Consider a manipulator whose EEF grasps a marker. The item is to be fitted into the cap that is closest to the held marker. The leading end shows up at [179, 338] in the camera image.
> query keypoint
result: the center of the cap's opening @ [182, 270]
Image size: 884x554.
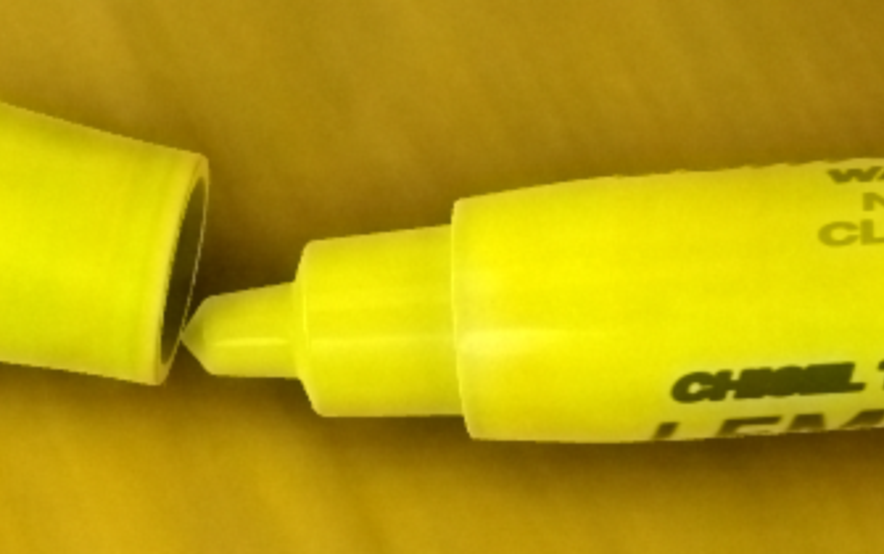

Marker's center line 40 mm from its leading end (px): [779, 297]
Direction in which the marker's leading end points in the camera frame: [-0.99, 0.06, 0.16]
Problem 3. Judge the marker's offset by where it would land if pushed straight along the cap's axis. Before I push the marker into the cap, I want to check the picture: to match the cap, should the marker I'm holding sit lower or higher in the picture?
higher
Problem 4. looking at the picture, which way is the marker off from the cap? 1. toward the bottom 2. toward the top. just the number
1
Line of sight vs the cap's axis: 83°
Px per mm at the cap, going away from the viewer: 1.8
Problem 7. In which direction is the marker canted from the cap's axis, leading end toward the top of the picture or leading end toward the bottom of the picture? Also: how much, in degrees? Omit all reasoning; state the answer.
Down, 15°
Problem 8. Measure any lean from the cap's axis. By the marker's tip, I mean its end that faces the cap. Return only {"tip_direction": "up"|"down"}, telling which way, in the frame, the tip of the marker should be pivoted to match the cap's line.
{"tip_direction": "up"}
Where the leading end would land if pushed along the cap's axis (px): [169, 336]
